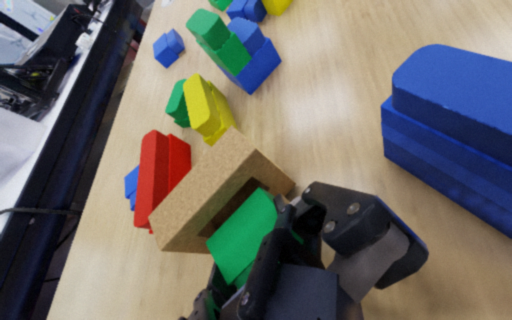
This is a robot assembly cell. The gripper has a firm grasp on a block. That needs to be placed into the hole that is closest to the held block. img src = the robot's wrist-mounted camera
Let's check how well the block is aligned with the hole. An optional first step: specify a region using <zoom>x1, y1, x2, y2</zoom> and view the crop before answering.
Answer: <zoom>160, 150, 290, 280</zoom>
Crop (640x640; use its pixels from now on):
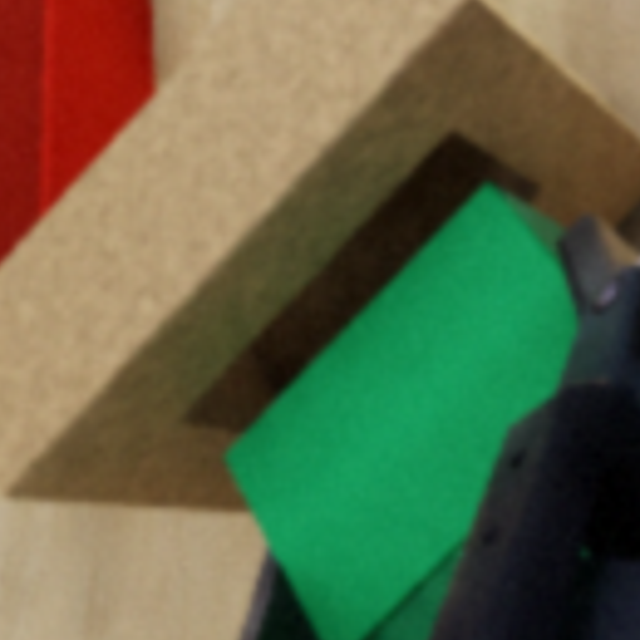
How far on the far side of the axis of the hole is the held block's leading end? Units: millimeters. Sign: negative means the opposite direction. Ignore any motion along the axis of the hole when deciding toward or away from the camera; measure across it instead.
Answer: +8
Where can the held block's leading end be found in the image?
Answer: (403, 336)
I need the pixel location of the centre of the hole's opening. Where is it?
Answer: (370, 298)
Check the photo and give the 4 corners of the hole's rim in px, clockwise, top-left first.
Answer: (451, 129), (543, 188), (301, 442), (175, 423)
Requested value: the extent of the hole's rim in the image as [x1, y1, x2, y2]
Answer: [175, 129, 543, 442]
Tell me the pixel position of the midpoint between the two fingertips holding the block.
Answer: (471, 411)
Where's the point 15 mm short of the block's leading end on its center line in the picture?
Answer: (449, 403)
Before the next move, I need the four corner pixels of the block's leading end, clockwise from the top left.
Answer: (487, 180), (566, 228), (330, 469), (220, 457)
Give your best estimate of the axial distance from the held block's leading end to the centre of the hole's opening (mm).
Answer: 5 mm
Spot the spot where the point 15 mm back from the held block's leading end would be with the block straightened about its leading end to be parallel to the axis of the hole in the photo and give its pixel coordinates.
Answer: (449, 402)
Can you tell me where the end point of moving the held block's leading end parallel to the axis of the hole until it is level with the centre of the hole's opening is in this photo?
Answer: (388, 314)
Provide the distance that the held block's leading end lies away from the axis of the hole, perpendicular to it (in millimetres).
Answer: 8 mm
